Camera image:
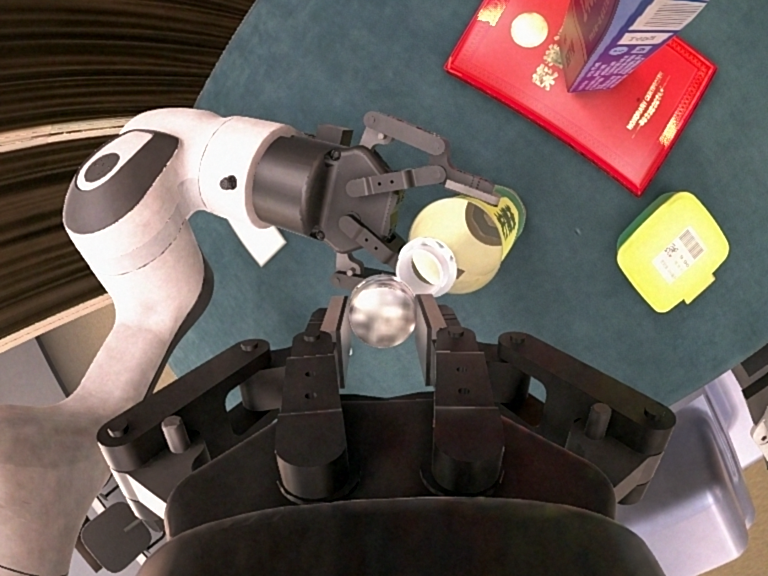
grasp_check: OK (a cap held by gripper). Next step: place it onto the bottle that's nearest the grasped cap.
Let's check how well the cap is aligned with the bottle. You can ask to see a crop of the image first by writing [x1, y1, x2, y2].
[310, 200, 470, 360]
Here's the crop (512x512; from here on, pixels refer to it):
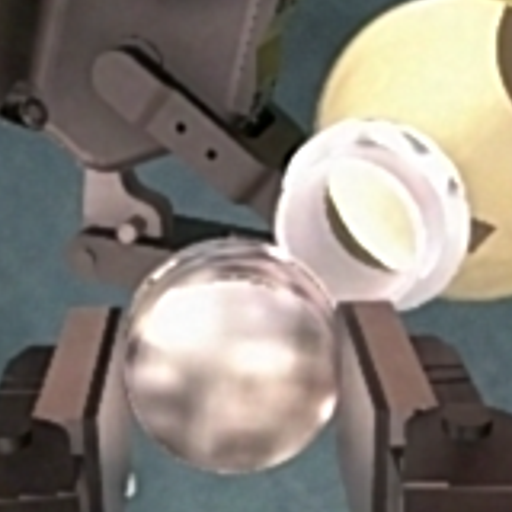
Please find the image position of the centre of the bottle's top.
(348,236)
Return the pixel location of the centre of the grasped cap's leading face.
(231,341)
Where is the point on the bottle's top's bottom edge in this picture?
(345,313)
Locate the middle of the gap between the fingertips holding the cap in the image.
(233,394)
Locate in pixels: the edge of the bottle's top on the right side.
(426,248)
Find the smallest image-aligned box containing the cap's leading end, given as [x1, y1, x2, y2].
[125, 238, 338, 439]
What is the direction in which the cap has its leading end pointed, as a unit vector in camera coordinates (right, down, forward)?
[-0.01, -0.30, 0.96]
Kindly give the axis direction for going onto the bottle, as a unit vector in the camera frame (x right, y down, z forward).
[0.43, -0.32, 0.84]
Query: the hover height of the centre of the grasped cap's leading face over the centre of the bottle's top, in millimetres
35.1 mm
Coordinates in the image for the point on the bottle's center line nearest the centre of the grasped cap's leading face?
(250,314)
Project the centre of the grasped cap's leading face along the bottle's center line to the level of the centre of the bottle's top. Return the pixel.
(331,260)
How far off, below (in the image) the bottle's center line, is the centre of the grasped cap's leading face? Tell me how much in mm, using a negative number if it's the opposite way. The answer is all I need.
4.2
